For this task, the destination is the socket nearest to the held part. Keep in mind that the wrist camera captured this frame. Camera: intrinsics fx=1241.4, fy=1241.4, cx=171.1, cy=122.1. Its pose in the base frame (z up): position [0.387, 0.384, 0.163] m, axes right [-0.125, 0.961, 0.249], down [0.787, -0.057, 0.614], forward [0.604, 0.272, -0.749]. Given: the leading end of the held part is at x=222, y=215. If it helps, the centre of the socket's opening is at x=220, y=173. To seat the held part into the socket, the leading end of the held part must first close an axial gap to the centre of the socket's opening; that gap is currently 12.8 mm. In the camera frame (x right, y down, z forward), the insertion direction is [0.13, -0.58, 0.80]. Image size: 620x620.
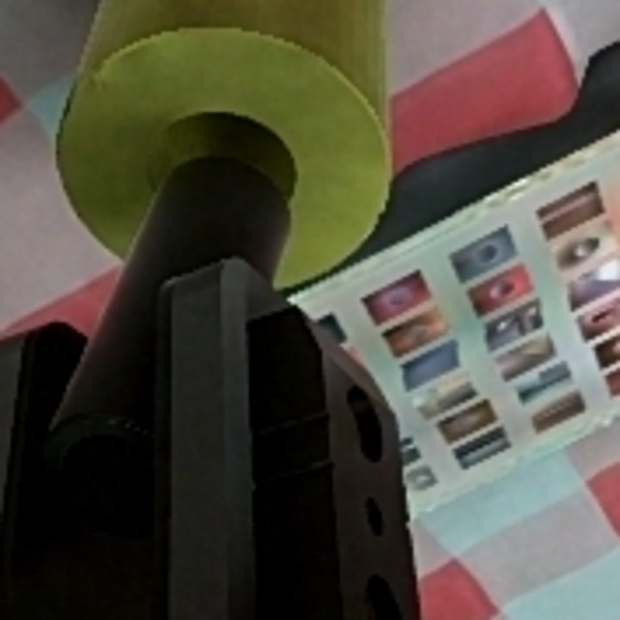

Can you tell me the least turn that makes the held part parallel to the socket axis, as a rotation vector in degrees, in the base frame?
[-8, 7, 3]
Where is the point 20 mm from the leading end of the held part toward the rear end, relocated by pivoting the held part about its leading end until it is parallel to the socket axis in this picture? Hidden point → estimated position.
x=204, y=341
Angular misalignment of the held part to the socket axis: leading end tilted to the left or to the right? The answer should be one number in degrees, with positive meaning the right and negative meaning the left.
8
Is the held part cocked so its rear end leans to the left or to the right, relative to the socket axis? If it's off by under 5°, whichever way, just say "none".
left
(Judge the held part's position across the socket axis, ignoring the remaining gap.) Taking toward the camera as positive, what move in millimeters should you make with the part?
-4.1 mm
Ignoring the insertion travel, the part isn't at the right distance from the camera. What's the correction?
Move it farther from the camera.
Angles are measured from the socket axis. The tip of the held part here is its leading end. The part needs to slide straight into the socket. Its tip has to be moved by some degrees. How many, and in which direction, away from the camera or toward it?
7 degrees, toward the camera.
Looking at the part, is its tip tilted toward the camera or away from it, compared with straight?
away
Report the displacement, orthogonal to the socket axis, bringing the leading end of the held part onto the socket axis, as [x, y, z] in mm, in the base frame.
[4.2, -0.8, -0.3]
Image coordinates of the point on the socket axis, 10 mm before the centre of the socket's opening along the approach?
x=212, y=225
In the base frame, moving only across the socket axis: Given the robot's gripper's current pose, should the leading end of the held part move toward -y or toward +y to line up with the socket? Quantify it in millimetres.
-y, 0.8 mm
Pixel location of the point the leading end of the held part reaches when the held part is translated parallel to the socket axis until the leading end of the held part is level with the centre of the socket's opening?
x=232, y=148
